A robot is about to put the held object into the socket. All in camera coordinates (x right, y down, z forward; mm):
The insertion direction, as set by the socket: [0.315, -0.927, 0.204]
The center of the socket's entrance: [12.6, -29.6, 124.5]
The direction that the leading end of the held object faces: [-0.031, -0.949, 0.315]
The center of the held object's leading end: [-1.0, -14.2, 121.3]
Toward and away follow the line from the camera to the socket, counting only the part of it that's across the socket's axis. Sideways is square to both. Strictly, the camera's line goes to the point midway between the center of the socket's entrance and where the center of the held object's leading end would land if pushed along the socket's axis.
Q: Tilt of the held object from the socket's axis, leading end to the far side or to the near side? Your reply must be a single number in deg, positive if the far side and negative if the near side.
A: +8
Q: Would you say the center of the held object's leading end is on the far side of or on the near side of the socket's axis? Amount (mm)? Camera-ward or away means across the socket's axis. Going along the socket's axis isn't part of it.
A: Far side, 0.9 mm
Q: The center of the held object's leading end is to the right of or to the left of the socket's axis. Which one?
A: Left
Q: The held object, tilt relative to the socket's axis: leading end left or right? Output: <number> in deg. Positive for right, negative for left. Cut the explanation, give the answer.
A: -19
